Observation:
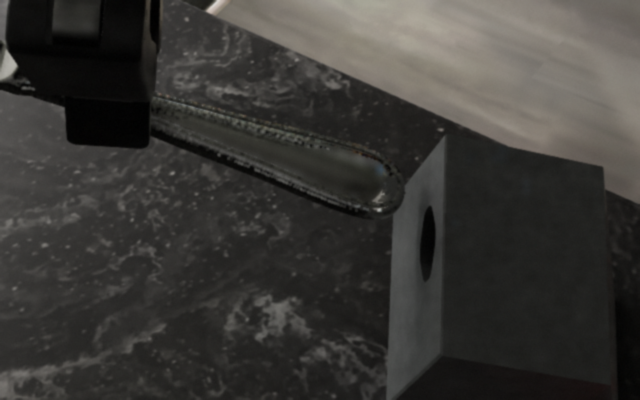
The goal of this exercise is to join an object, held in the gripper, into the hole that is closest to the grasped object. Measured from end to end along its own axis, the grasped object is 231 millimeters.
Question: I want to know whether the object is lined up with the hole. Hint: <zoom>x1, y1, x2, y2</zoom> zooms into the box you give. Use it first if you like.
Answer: <zoom>170, 20, 520, 370</zoom>
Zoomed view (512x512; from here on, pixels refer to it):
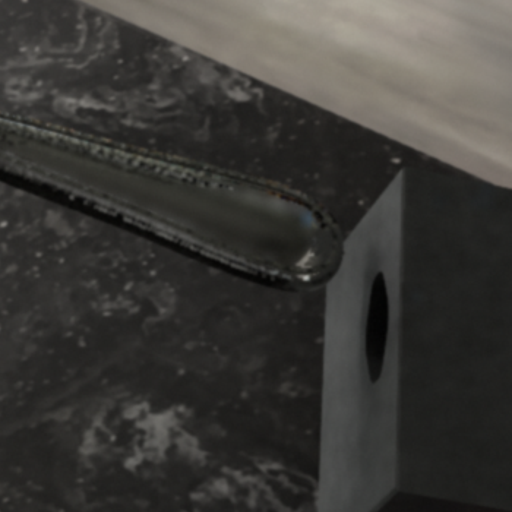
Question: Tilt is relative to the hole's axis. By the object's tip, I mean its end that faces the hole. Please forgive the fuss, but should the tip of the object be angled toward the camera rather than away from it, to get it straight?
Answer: Yes
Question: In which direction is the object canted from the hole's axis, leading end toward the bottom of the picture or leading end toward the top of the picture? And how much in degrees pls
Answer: Down, 6.1 degrees
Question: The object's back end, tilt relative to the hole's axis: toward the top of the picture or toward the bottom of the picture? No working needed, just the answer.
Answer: Up
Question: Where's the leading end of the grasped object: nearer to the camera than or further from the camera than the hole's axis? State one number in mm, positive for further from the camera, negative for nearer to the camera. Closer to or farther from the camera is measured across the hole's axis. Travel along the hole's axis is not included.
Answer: 11
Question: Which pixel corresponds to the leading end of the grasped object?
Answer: (340, 256)
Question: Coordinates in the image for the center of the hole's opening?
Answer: (376, 327)
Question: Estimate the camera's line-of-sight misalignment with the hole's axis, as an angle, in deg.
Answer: 71.8 degrees
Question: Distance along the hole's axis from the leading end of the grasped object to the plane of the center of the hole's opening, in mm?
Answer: 6 mm
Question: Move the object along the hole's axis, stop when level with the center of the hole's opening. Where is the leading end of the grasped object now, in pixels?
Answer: (371, 262)
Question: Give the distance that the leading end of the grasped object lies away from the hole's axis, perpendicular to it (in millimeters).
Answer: 16 mm
